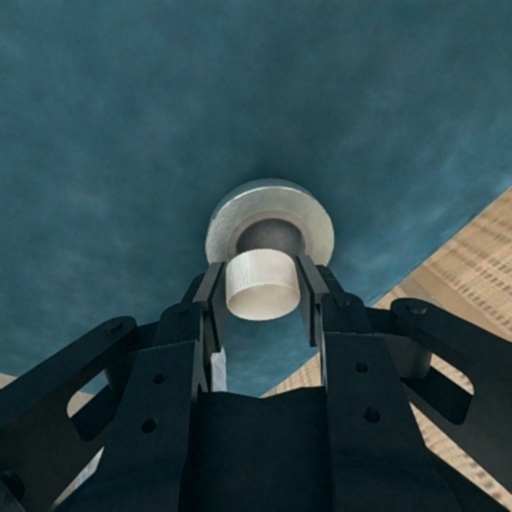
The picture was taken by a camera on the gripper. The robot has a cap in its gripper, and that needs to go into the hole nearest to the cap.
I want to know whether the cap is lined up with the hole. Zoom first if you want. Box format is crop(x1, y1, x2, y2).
crop(190, 150, 380, 340)
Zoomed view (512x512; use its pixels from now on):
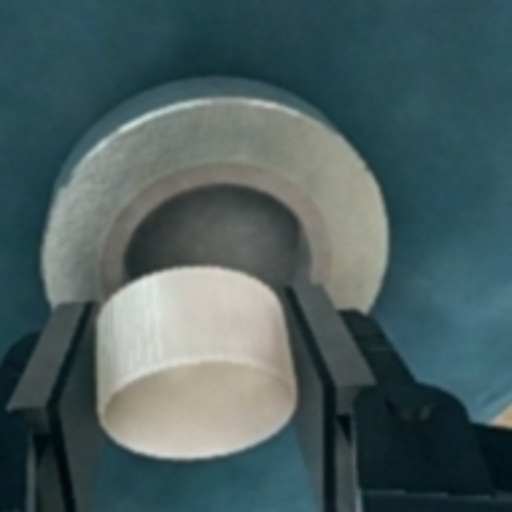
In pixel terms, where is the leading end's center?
(189, 327)
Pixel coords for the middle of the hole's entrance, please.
(217, 272)
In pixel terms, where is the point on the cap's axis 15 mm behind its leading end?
(198, 402)
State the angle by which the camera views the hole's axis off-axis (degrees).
32°
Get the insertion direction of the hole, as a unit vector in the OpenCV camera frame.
[-0.07, -0.53, 0.85]
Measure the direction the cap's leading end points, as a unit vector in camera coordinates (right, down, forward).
[-0.08, -0.77, 0.64]
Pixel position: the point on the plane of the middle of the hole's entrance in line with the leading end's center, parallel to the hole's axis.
(183, 285)
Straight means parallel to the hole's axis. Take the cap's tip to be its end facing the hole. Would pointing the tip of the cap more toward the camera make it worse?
Yes
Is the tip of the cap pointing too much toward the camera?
Yes
